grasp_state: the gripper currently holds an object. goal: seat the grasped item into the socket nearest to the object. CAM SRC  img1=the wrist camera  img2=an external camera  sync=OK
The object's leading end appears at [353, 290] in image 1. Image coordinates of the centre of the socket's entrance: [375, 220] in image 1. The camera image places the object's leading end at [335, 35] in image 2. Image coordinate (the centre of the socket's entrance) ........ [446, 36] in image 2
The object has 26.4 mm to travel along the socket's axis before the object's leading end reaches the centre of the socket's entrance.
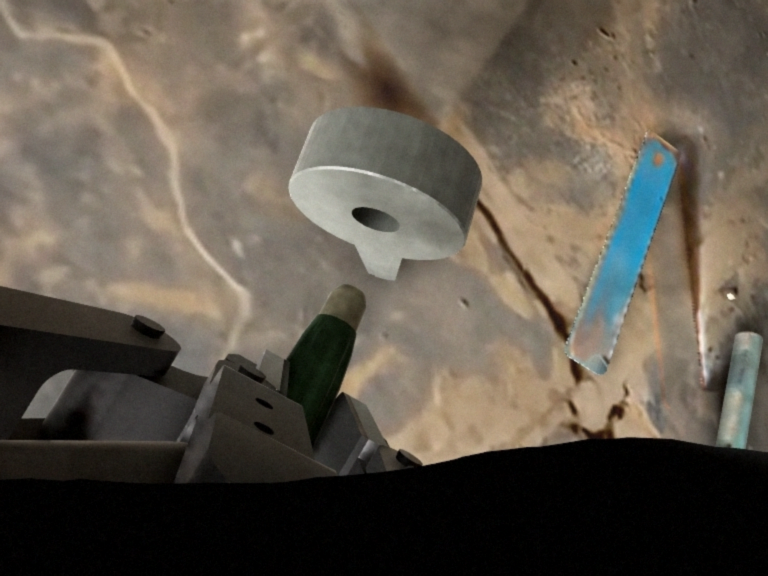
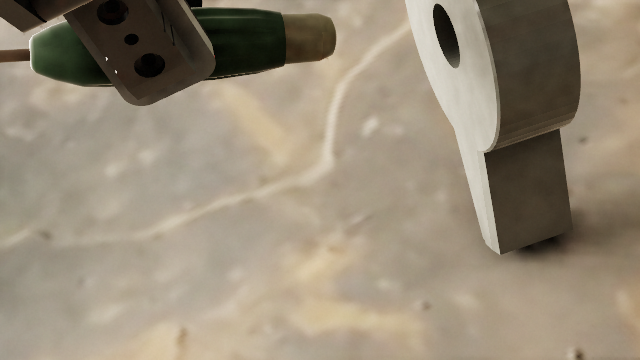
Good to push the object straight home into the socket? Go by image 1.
Not yet. Tilt the object's rear end 7° right and 12° away from the camera, pivoting on its leading end. Shift the object 9.2 mm away from the camera. Then guide it straight in.
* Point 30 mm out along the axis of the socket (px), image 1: [345, 308]
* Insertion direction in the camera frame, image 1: [0.29, -0.91, 0.29]
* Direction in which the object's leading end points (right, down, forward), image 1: [0.37, -0.80, 0.48]
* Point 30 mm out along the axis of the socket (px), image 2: [326, 74]
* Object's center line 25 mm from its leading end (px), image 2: [226, 42]
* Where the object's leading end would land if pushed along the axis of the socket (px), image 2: [441, 2]
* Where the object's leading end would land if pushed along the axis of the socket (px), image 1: [380, 209]
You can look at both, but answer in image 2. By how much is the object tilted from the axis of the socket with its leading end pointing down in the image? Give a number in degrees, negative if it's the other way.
14
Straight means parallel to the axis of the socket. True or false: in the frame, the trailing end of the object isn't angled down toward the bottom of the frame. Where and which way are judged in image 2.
True
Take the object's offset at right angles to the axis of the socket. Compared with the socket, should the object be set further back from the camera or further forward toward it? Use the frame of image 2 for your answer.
Further back
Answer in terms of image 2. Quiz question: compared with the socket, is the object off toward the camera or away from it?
Toward it
